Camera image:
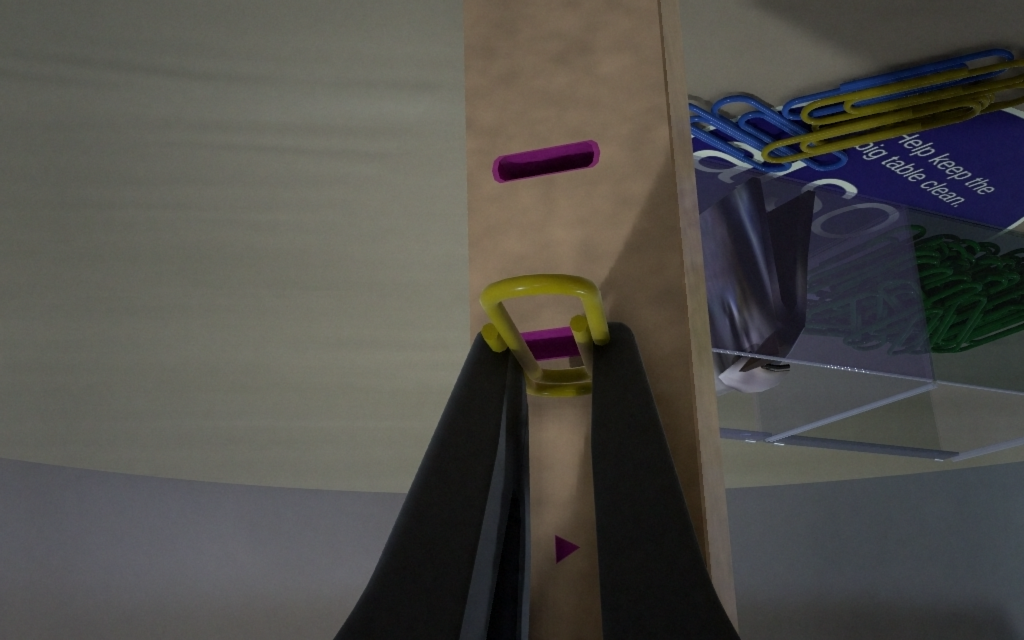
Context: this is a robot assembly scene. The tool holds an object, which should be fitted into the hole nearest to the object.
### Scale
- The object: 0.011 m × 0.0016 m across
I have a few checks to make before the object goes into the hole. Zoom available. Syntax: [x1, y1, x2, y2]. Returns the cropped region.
[370, 140, 780, 550]
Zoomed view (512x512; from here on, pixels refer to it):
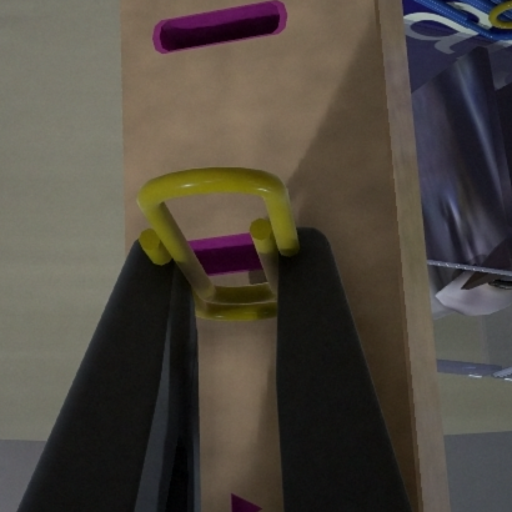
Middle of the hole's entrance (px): (229, 254)
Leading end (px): (254, 312)
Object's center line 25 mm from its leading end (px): (229, 261)
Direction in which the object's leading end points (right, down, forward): [0.13, 0.22, 0.97]
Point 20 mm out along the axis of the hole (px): (164, 186)
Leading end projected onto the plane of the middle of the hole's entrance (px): (259, 317)
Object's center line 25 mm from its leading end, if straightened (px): (171, 233)
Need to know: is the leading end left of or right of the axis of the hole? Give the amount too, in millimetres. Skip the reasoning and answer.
2.8 mm right
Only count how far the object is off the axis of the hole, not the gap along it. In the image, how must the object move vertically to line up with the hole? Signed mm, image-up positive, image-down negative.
+6.6 mm
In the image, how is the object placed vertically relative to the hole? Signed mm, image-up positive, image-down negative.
-6.6 mm
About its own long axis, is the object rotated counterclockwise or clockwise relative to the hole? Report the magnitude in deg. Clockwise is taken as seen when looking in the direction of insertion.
0 degrees
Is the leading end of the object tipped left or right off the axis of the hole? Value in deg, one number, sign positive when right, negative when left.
-10
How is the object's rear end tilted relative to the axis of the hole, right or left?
Right
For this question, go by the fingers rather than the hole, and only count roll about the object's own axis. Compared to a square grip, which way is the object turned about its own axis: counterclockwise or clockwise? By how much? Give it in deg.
2 degrees counterclockwise
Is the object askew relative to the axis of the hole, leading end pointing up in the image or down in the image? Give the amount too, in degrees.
6 degrees up
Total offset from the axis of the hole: 7.1 mm
